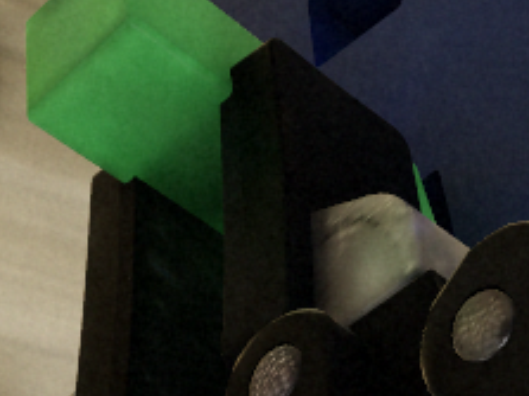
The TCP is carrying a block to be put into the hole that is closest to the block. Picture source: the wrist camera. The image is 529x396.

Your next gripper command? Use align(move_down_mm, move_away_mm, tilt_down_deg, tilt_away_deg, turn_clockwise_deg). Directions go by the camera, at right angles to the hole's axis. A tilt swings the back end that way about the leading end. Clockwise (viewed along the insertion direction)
align(-0.1, 0.4, 0, 0, 5)
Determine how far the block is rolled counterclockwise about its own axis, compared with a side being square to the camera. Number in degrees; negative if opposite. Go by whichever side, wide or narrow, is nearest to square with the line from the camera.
-28
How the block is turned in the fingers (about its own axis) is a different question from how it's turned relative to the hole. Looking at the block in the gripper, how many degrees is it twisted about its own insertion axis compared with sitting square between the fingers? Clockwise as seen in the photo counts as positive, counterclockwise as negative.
-5°
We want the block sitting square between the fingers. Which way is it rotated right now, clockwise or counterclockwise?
Right now it's rotated counterclockwise, by 5°.
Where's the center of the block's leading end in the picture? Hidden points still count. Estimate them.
(385, 248)
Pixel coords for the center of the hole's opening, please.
(395, 254)
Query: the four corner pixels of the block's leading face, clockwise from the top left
(325, 239), (421, 164), (451, 258), (347, 336)
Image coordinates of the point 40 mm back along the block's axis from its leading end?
(136, 70)
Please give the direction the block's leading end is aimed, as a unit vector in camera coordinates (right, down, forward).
[0.67, 0.57, 0.47]
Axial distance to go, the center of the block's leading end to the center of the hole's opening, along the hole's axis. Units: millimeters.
2 mm
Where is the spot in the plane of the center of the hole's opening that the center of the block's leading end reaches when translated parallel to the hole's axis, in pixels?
(397, 256)
